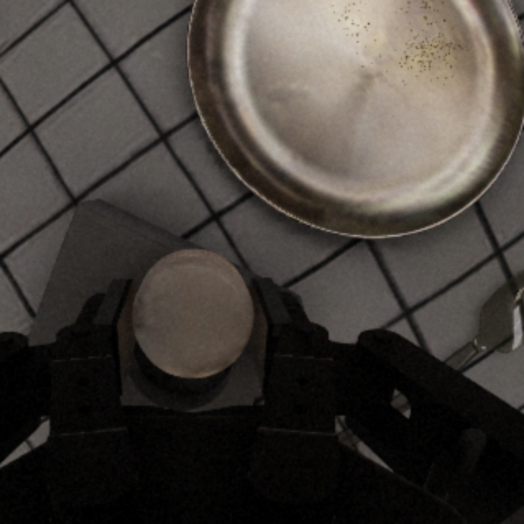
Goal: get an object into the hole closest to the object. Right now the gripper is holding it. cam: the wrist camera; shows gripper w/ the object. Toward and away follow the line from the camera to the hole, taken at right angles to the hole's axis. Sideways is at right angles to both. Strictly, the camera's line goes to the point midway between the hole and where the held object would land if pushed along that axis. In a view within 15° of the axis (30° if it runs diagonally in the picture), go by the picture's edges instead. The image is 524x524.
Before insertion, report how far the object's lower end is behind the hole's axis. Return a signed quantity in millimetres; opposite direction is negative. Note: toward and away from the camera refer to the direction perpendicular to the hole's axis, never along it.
-24.5
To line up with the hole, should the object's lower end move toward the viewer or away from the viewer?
away
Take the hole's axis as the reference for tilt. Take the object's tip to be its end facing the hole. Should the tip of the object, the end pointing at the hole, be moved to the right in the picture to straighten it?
Yes
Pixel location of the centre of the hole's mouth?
[177, 359]
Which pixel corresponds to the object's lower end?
[192, 305]
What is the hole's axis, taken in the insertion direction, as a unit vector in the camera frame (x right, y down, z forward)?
[0.22, -0.14, 0.97]
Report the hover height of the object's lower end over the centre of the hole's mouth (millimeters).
7.8 mm
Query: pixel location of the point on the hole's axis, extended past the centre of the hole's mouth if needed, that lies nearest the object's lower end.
[173, 368]
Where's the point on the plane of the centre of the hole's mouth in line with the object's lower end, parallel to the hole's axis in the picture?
[196, 299]
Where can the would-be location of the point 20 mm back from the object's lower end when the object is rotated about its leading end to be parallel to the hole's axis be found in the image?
[182, 323]
